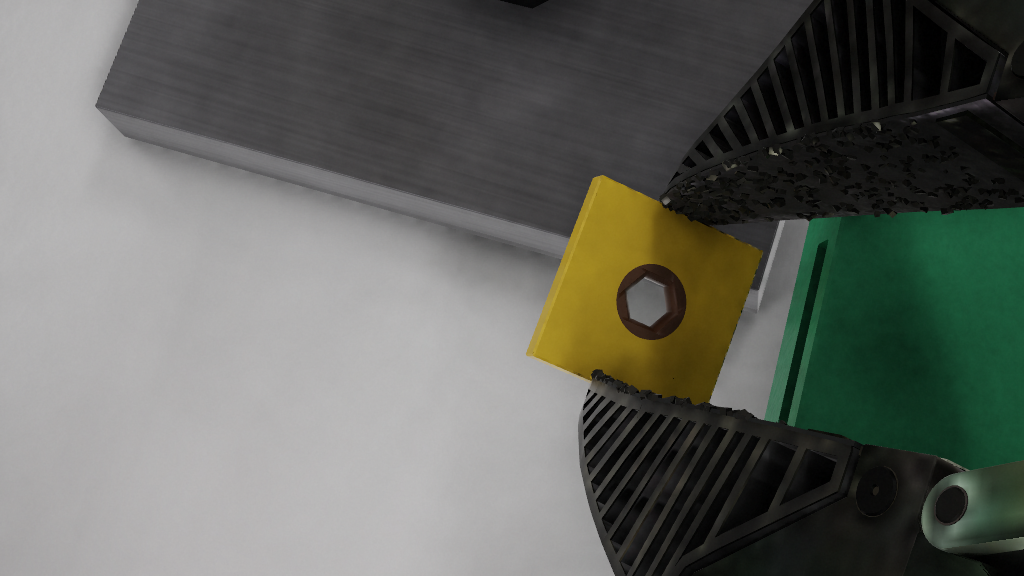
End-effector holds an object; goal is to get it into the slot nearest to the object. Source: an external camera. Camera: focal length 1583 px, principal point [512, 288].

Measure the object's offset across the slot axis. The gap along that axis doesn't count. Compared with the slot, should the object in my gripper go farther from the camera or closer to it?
It should go closer to the camera.
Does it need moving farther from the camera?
No.
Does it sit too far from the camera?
Yes.
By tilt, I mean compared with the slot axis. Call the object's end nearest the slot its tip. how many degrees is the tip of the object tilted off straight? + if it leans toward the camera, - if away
-8°
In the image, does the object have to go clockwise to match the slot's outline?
No.
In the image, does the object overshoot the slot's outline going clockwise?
Yes.
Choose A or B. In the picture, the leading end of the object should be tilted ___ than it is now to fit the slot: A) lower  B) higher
B
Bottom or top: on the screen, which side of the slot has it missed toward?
bottom
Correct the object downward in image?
No
